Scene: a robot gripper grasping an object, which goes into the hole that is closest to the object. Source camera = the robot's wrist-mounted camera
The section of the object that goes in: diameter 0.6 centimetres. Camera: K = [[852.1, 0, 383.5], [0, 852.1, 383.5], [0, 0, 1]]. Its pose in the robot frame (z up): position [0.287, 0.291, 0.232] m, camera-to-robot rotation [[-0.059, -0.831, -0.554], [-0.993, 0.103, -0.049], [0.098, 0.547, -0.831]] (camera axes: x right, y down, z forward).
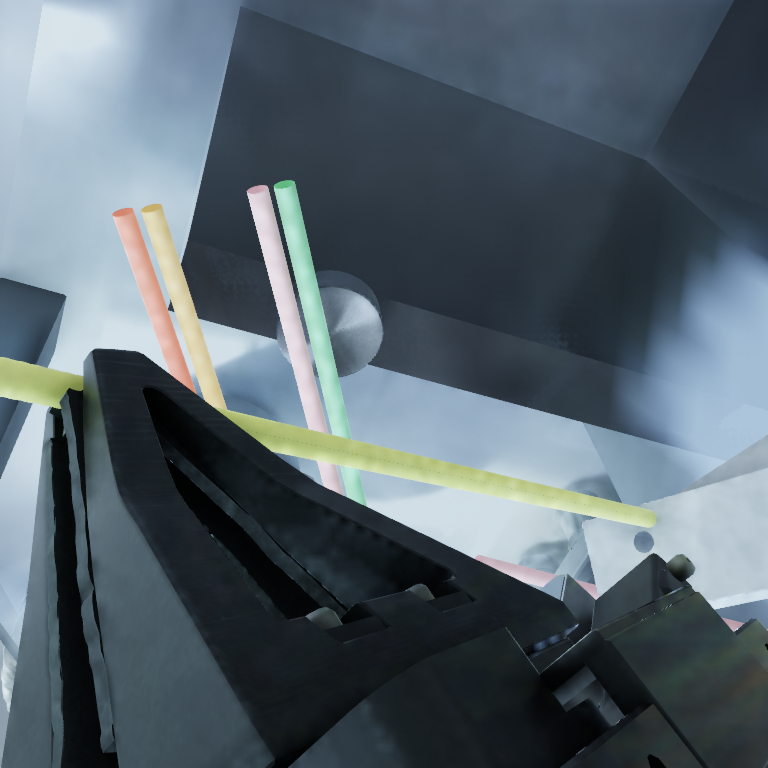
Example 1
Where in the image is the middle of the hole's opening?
(643,542)
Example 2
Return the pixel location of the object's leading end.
(648,518)
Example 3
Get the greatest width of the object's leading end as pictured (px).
18 px
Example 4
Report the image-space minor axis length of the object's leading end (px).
17 px
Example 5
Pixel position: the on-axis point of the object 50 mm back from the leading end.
(570,501)
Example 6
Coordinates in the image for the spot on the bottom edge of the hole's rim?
(642,553)
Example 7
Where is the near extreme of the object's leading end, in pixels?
(656,519)
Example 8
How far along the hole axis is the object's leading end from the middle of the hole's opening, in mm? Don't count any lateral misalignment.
4.4 mm
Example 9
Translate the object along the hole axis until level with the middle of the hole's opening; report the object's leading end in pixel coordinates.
(653,519)
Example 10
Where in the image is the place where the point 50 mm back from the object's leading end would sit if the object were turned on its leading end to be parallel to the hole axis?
(571,504)
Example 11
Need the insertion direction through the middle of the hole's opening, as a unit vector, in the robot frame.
[-0.60, -0.68, -0.43]
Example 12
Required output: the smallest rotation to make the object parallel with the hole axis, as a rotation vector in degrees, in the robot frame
[1, -1, 0]
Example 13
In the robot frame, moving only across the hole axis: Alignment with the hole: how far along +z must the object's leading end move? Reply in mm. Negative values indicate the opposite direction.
3.2
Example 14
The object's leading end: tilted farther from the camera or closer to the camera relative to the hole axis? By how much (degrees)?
0°
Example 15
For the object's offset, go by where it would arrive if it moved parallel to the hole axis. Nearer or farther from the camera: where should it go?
farther
